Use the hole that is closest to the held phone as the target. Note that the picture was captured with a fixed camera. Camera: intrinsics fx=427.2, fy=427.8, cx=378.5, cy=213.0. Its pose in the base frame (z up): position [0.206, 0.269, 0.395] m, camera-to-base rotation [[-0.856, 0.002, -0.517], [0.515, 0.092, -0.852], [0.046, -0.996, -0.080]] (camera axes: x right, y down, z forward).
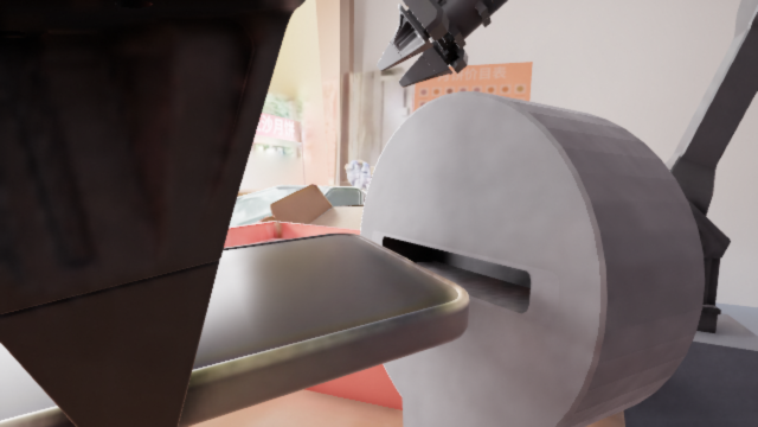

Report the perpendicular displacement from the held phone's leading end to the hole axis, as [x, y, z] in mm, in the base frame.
[0.0, -0.6, -0.3]

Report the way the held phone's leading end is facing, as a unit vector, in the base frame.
[-0.99, 0.01, 0.10]

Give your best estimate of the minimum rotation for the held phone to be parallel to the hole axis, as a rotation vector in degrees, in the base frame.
[0, -6, 1]

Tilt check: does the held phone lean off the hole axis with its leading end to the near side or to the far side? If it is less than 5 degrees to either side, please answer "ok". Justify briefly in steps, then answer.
If it were straight, the held phone would be seen about 56° from end-on
It's seen about 58° from end-on
Its tail end leans 58 - 56 = 2° to the far side, so its leading end points to the near side
So: ok

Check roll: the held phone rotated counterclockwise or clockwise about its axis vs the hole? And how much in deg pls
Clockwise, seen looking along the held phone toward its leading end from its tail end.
7 degrees clockwise

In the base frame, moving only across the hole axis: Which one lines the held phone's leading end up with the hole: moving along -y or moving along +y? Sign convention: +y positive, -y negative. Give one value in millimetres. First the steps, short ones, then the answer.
Move toward the bottom of the picture ≈ 0.1 mm, along [0.00, 0.25, -0.97]
Move to the far side ≈ 0.6 mm, along [0.00, -0.97, -0.25]
y: 0.1 × 0.25 + 0.6 × -0.97 = -0.6 mm
So: -0.6

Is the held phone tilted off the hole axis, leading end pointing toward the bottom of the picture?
No

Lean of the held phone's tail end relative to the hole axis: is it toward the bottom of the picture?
Yes
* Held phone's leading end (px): (405, 269)
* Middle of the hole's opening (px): (439, 267)
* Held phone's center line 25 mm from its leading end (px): (340, 283)
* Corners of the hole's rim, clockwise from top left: (382, 235), (531, 272), (528, 316), (381, 264)
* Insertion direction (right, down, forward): [0.86, 0.00, 0.52]
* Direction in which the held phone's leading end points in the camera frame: [0.86, -0.10, 0.50]

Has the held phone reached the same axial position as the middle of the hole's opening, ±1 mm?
No
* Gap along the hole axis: 15.6 mm
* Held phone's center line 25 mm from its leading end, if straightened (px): (340, 275)
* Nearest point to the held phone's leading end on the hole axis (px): (404, 270)
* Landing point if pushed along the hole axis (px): (440, 266)
